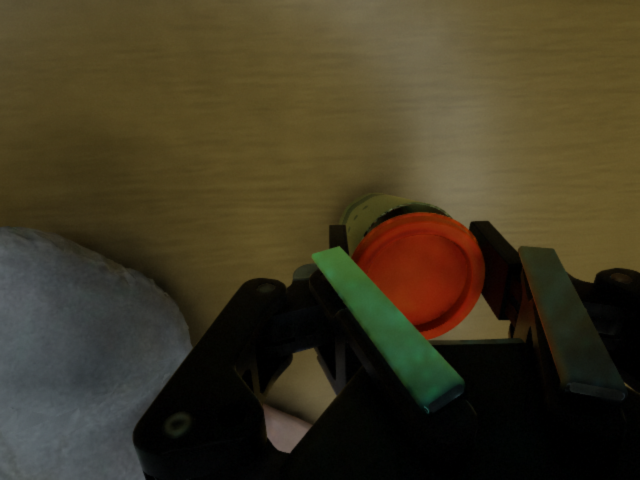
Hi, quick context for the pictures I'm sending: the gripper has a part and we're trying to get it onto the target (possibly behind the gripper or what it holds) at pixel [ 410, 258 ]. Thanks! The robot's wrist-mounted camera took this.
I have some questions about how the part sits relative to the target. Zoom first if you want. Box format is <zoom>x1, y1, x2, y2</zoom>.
<zoom>330, 140, 600, 410</zoom>
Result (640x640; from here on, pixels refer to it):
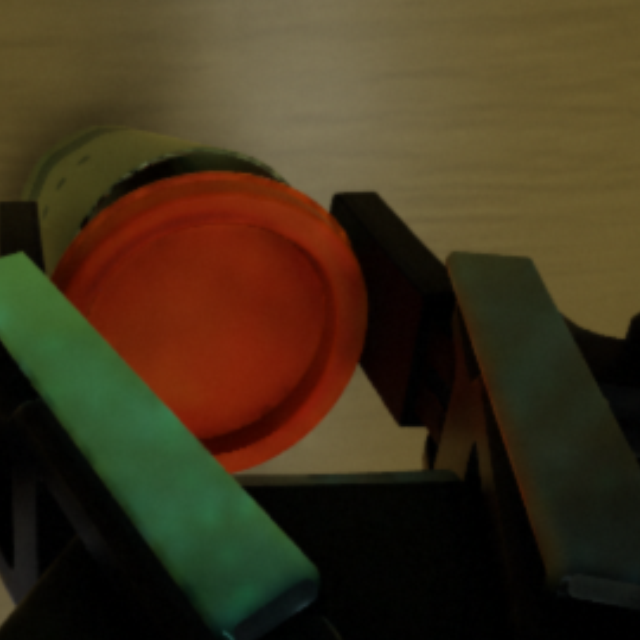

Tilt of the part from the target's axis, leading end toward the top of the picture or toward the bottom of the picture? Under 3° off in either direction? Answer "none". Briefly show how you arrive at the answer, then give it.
Leading end at (199, 324)
10 mm back along its center line: (214, 354)
If it were straight, that would be at (221, 346)
The difference has a component of 8.1 px toward the bottom of the picture
At about 6.21 px/mm, that's 8.1 / 6.21 = 1.3 mm
Its tail end leans asin(1.3 / 10) = 7° that way, so its leading end points toward the top of the picture
Answer: up

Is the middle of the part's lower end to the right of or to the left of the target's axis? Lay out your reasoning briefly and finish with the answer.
Leading end at (199, 324), target at (191, 281)
Gap along the axis ≈ 9.0 mm
Pushed straight on, it lands at (181, 306)
Its miss has a component of 8.0 px left
Scale that way ≈ 5.71 px/mm
Offset = 8.0 / 5.71 = 1.4 mm
Answer: left

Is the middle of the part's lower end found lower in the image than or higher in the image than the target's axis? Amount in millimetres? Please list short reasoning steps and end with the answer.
Leading end at (199, 324), target at (191, 281)
Gap along the axis ≈ 9.0 mm
Pushed straight on, it lands at (181, 306)
Its miss has a component of 24.9 px toward the bottom of the picture
Scale that way ≈ 5.62 px/mm
Offset = 24.9 / 5.62 = 4.4 mm
Answer: lower, 4.4 mm

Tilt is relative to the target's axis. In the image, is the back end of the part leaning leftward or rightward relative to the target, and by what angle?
Leftward, 5°

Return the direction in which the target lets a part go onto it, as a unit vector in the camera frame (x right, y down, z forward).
[-0.11, -0.25, 0.96]
